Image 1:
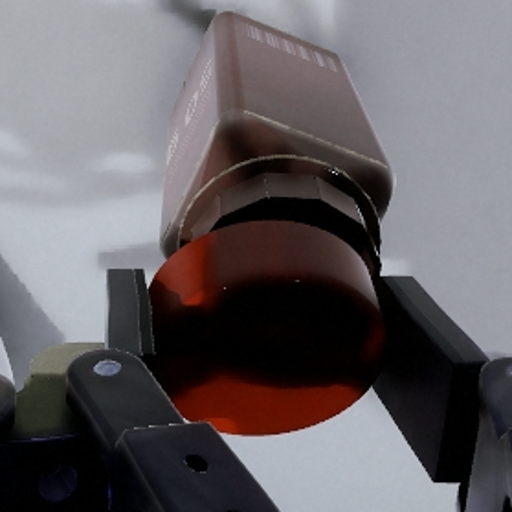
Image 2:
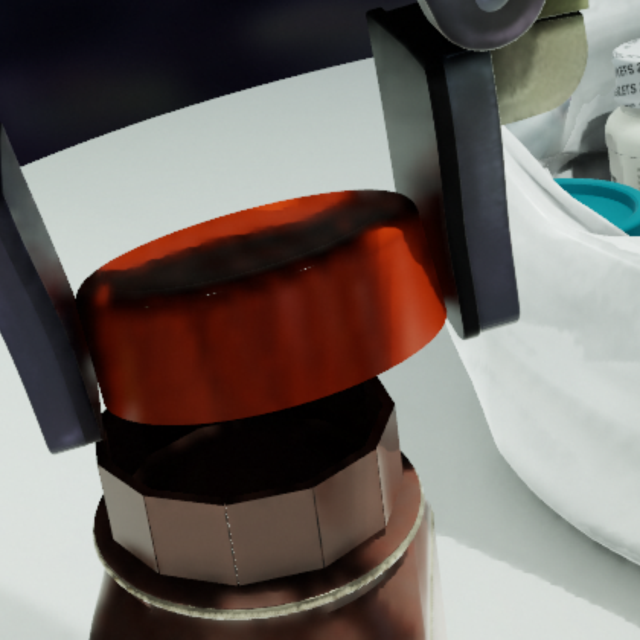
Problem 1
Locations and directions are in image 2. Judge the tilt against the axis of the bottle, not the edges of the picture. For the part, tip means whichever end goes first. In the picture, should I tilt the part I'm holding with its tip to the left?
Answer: Yes
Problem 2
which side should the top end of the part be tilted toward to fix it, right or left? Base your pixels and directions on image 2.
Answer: right
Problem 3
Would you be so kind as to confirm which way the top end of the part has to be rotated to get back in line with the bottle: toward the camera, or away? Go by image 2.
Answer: Toward
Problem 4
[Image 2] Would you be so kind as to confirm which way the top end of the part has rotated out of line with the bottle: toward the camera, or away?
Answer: Away
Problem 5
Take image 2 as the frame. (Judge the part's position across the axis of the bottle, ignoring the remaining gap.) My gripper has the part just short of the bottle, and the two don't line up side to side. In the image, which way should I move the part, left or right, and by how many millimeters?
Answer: Left, 5 mm
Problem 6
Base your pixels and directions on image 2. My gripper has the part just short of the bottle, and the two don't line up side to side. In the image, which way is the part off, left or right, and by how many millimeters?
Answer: Right, 5 mm
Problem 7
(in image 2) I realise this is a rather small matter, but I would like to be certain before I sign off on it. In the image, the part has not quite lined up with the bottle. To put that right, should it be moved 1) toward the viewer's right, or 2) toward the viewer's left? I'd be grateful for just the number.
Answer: 2
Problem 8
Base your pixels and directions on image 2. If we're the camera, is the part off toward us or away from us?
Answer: away from us
